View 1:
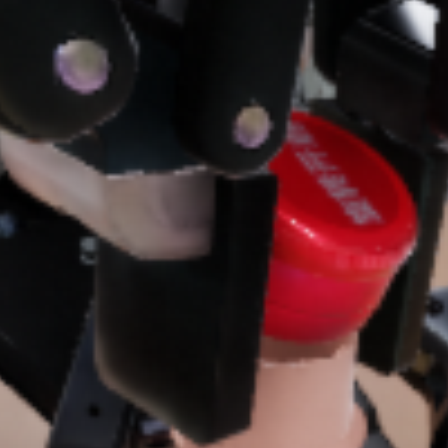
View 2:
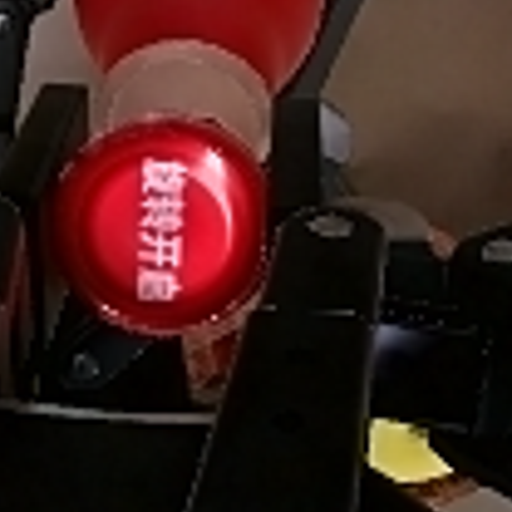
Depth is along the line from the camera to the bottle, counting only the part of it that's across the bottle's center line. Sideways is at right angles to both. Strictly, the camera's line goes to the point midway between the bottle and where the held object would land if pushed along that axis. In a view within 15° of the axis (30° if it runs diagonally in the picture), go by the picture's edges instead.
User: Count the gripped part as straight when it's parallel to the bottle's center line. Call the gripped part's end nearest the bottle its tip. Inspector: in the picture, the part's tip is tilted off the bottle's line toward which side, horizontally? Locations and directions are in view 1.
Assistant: Left
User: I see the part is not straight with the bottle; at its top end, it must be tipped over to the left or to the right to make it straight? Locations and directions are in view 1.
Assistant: It must be tipped to the left.
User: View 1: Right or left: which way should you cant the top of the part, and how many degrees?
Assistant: Left, 18 degrees
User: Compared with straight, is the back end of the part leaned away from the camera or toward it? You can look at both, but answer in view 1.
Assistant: Toward the camera
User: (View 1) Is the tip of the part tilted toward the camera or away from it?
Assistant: away
